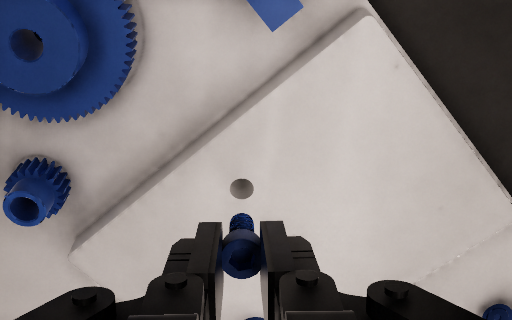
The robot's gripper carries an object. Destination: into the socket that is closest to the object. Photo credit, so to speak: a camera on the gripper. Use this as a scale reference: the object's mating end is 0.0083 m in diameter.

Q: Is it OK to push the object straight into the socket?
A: Not yet. Tilt the object's back end 12.5° away from the camera, pivoting on its leading end. Then push it straight in.
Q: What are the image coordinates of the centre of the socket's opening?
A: (241, 189)
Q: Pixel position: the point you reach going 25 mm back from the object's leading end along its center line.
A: (240, 255)
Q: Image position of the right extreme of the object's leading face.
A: (253, 223)
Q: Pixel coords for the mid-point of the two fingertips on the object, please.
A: (241, 261)
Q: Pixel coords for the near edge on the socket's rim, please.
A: (241, 178)
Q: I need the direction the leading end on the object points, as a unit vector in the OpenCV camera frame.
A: [-0.02, -0.25, 0.97]
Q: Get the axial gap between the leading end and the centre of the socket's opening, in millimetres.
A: 23.1 mm
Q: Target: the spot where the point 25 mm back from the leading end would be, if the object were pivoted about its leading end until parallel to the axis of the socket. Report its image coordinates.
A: (241, 270)
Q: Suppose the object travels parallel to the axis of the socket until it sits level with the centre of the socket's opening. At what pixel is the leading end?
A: (241, 189)
